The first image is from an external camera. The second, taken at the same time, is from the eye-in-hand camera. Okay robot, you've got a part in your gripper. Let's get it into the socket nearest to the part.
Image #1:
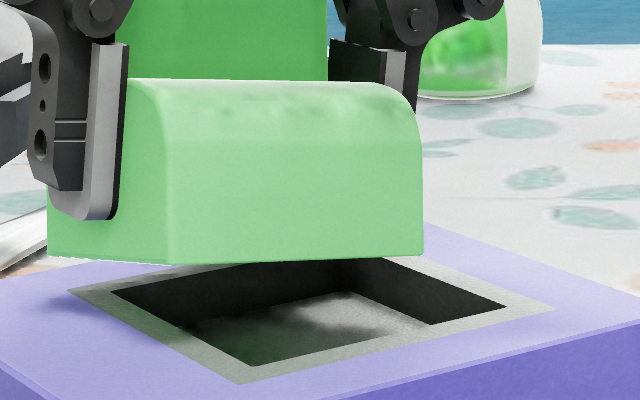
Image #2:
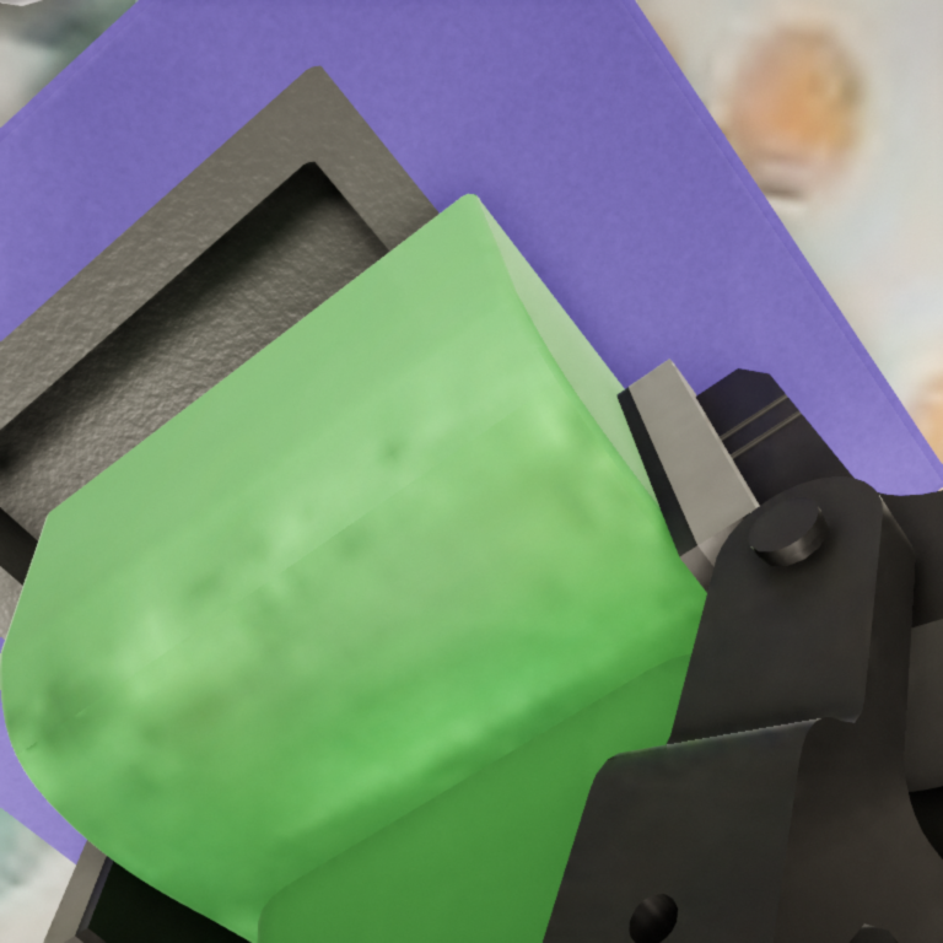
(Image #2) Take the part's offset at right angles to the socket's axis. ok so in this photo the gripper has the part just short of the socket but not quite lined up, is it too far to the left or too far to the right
too far to the right

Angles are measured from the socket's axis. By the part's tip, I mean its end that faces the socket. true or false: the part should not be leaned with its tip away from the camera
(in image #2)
false

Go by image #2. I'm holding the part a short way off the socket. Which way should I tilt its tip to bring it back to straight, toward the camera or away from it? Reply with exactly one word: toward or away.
away

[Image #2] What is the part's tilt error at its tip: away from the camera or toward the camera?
The tip is off by 13.7° toward the camera.

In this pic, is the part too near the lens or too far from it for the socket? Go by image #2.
Too near

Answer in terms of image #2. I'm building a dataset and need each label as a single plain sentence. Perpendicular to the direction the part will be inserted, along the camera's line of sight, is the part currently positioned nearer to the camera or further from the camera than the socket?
It is positioned nearer to the camera.

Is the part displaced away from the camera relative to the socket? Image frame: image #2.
No
